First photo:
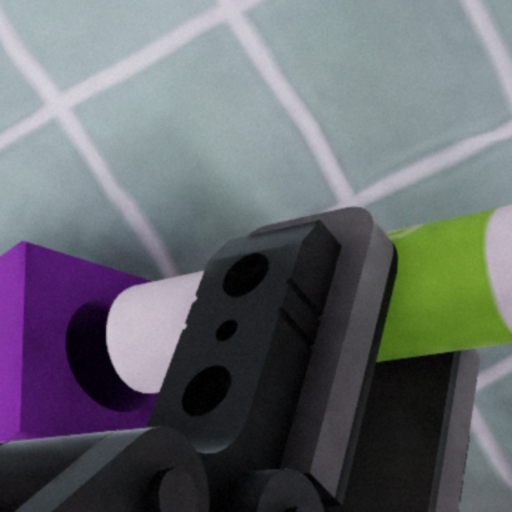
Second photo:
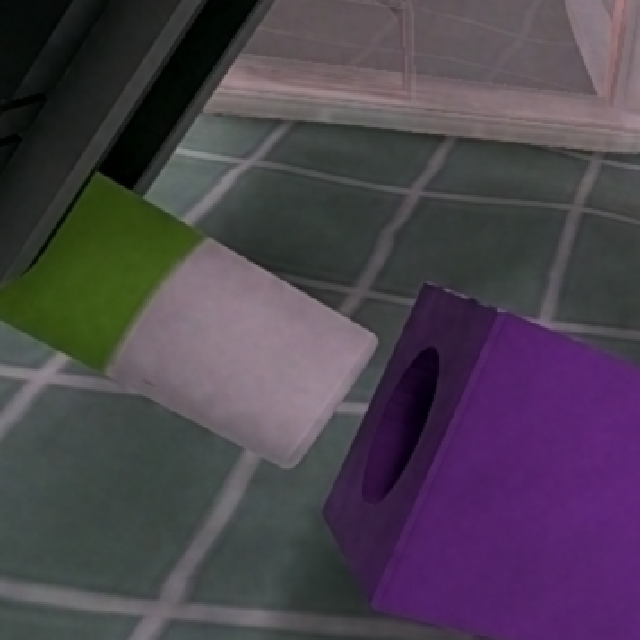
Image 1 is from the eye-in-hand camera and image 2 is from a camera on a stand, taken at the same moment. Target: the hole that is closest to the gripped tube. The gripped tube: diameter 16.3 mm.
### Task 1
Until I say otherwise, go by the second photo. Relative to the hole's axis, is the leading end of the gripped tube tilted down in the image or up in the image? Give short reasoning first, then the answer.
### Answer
Leading end at [337, 404]
20 mm back along its center line: [147, 299]
If it were straight, that would be at [125, 333]
The difference has a component of 40.1 px up in the image
At about 10.52 px/mm, that's 40.1 / 10.52 = 3.8 mm
Its back end leans asin(3.8 / 20) = 11° that way, so its leading end points down in the image
Final answer: Down

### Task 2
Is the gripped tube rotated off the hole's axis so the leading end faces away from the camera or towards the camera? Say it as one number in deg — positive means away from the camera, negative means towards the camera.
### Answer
-10
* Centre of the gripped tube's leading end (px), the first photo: [140, 339]
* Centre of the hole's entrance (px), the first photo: [114, 354]
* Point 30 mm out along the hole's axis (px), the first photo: [242, 283]
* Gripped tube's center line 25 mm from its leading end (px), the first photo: [273, 316]
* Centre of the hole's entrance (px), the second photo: [400, 425]
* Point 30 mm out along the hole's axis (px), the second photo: [85, 319]
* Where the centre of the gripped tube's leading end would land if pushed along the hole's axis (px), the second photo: [400, 425]
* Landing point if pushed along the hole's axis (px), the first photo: [114, 354]
